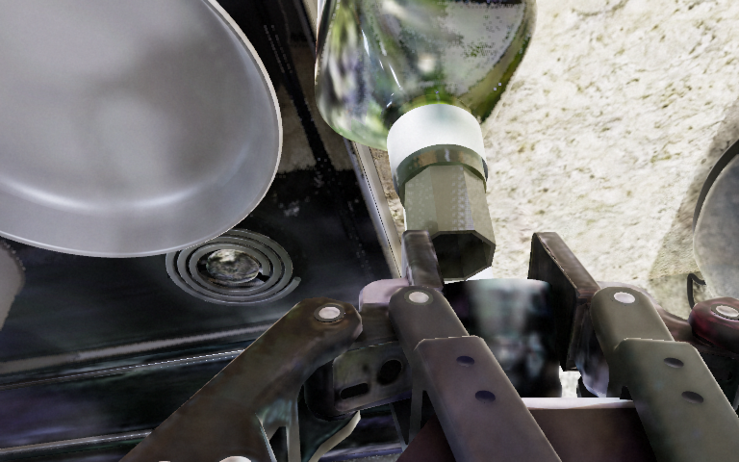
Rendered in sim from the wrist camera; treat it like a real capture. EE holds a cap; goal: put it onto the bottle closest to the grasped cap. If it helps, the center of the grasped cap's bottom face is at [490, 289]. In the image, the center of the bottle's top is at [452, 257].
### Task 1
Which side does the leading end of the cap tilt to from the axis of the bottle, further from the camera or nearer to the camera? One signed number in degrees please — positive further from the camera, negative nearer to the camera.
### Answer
-23.4

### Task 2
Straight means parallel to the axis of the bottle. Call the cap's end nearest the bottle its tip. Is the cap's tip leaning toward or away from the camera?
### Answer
It's leaning toward the camera.

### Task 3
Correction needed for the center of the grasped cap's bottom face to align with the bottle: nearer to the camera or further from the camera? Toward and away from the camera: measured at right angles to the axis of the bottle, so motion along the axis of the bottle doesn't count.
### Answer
Further

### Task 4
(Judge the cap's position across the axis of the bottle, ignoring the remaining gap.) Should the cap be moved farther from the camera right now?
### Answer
Yes

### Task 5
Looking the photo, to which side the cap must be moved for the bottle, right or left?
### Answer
Left

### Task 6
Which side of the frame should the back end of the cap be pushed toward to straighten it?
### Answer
Right

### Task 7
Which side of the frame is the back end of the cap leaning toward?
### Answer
Left

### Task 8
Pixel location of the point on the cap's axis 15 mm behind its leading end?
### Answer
[493, 349]

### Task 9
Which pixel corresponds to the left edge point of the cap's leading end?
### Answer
[429, 292]

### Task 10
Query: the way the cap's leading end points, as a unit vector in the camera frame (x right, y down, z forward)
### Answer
[-0.01, -0.96, 0.27]

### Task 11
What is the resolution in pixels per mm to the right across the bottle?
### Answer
3.5

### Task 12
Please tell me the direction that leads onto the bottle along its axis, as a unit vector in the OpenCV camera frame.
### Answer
[-0.03, -0.77, 0.64]

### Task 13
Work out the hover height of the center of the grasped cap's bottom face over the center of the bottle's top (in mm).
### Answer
18.5 mm

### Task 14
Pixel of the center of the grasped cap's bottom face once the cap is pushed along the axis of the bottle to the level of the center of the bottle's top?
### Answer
[479, 234]
